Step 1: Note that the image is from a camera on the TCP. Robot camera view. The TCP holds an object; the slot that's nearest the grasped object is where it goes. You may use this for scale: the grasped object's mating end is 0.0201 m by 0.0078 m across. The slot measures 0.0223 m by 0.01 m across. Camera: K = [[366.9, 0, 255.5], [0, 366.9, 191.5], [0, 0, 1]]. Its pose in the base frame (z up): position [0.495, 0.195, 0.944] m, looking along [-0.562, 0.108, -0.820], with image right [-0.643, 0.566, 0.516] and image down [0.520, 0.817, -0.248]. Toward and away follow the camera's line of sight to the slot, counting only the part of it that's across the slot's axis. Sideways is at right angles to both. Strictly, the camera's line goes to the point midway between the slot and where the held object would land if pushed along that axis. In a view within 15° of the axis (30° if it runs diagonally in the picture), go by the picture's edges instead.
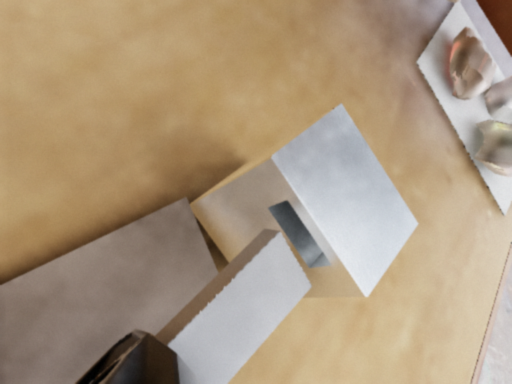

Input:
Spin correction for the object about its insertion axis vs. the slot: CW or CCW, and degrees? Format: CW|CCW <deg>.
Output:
CCW 12
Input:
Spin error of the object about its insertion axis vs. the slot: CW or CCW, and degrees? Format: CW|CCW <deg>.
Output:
CW 12
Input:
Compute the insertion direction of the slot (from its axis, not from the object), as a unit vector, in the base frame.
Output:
[-1.00, 0.00, 0.00]
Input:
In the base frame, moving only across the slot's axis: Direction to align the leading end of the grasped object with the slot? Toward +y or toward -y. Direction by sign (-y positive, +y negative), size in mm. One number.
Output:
3.4
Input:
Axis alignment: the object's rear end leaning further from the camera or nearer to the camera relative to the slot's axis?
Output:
Further
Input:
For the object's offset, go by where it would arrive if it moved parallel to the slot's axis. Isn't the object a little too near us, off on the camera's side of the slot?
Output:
No
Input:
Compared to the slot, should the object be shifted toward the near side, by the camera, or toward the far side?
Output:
Toward the near side, 4.1 mm.
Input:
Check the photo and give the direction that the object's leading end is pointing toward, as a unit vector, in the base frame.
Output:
[-0.99, -0.05, 0.15]
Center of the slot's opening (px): (298, 235)
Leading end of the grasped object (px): (289, 256)
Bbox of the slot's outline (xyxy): [267, 199, 332, 268]
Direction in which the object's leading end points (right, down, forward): [0.68, -0.59, 0.43]
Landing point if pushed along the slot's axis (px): (298, 246)
